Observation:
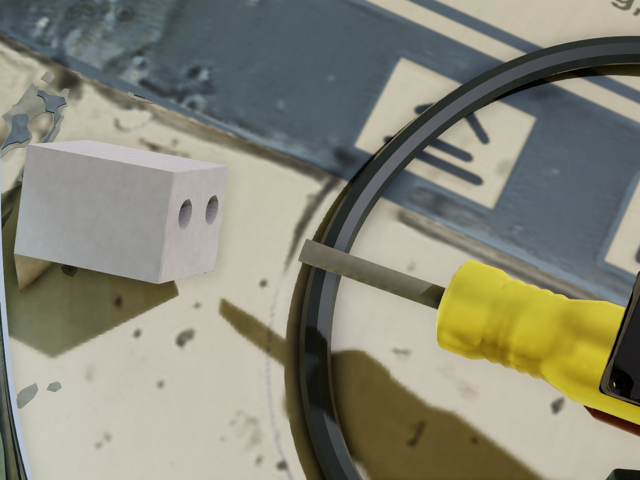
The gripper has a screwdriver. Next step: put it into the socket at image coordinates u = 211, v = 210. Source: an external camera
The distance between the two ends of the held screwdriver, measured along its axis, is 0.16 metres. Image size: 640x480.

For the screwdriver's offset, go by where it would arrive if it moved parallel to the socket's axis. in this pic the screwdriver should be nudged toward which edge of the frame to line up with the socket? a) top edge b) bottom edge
a
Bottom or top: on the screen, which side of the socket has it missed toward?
bottom
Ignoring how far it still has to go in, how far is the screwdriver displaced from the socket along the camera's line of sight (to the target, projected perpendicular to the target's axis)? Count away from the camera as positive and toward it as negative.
+5 mm
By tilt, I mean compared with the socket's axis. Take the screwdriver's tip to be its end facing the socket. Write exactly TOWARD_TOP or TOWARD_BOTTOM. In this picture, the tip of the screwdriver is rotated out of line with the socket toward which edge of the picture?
TOWARD_TOP
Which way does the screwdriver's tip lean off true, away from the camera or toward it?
Away
